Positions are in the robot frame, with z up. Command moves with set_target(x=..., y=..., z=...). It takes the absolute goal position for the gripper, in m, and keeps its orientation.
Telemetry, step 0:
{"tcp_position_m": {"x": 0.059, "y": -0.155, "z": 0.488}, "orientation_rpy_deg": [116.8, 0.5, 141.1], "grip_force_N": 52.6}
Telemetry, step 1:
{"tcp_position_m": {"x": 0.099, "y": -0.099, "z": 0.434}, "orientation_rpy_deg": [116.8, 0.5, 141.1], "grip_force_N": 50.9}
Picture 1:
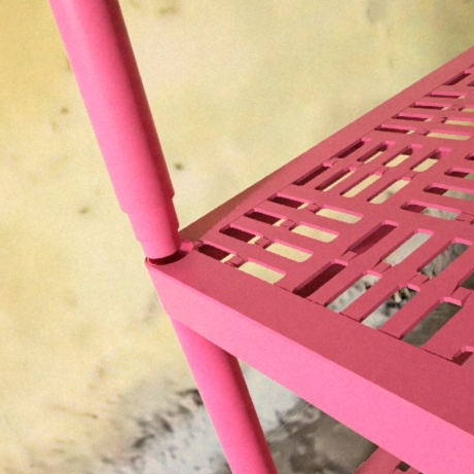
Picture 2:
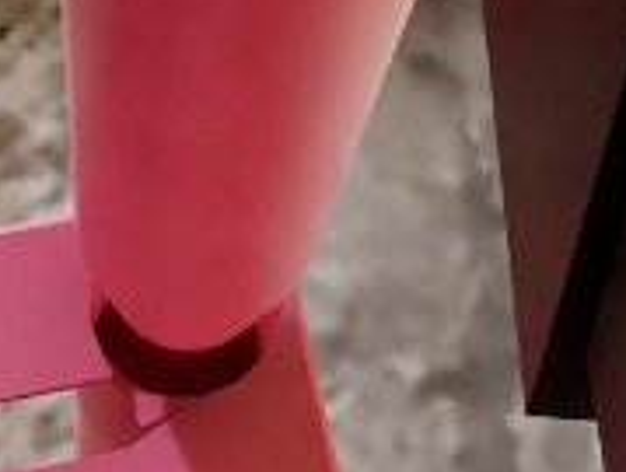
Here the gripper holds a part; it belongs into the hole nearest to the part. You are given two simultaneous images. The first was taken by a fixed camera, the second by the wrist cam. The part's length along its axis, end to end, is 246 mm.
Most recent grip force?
50.9 N
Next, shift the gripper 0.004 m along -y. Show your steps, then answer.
Now at {"x": 0.099, "y": -0.099, "z": 0.434}
Move by {"x": 0.000, "y": -0.004, "z": 0.000}
x: 0.099 + 0.000 = 0.099
y: -0.099 - 0.004 = -0.103
z: 0.434 + 0.000 = 0.434
Final answer: set_target(x=0.099, y=-0.103, z=0.434)
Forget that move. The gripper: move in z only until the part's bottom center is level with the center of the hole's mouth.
set_target(x=0.099, y=-0.099, z=0.430)
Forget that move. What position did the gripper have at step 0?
{"x": 0.059, "y": -0.155, "z": 0.488}
